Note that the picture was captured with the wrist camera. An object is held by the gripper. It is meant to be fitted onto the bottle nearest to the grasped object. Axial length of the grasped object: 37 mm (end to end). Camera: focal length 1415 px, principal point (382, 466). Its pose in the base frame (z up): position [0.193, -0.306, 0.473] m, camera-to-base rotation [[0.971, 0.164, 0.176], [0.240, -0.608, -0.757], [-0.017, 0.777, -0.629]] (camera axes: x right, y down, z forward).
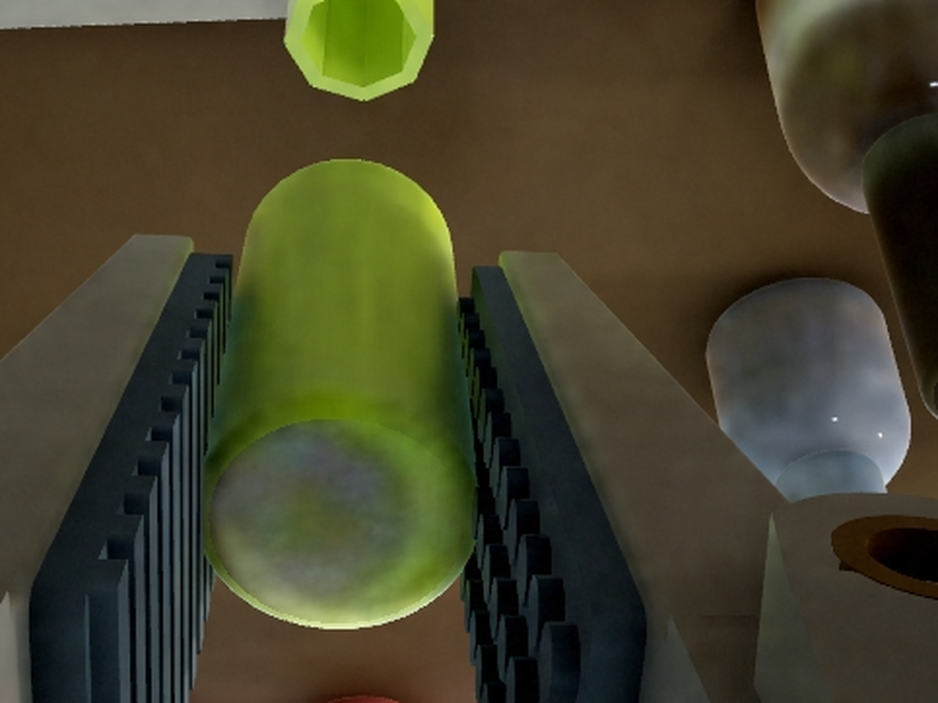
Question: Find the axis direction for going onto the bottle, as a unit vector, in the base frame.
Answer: [0.00, 0.00, -1.00]
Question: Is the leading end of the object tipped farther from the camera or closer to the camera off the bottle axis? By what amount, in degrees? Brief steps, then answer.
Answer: Leading end at (348, 253)
30 mm back along its center line: (339, 463)
If it were straight, that would be at (334, 556)
The difference has a component of 78.6 px closer to the camera
At about 9.24 px/mm, that's 78.6 / 9.24 = 8.5 mm
Its back end leans asin(8.5 / 30) = 16° that way, so its leading end points farther from the camera
Answer: farther, 16 degrees
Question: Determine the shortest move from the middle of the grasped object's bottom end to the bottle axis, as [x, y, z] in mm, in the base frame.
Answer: [-1.2, 6.0, 0.0]
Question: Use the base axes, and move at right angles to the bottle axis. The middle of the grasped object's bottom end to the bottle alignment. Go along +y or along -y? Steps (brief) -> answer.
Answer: Move right ≈ 0.0 mm, along [0.98, 0.19, 0.00]
Move farther from the camera ≈ -6.1 mm, along [0.19, -0.98, 0.00]
y: 0.0 × 0.19 + -6.1 × -0.98 = 6.0 mm
Answer: +y
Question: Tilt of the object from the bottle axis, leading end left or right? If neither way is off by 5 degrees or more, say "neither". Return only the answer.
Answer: neither
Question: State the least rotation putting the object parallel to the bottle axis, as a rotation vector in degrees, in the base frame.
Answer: [16, 3, 0]
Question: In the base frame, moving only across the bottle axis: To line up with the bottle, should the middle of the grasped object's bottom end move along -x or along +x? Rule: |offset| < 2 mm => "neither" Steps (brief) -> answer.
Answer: Move right ≈ 0.0 mm, along [0.98, 0.19, 0.00]
Move farther from the camera ≈ -6.1 mm, along [0.19, -0.98, 0.00]
x: 0.0 × 0.98 + -6.1 × 0.19 = -1.2 mm
Answer: neither
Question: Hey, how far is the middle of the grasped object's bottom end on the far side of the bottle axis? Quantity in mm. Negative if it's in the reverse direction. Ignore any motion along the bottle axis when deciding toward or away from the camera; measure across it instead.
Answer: 6.1
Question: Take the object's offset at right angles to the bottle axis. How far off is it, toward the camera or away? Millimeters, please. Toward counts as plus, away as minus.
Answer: -6.1 mm
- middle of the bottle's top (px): (358, 39)
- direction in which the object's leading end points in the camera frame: [0.00, -0.57, 0.82]
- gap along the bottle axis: 20.5 mm
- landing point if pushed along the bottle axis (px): (355, 97)
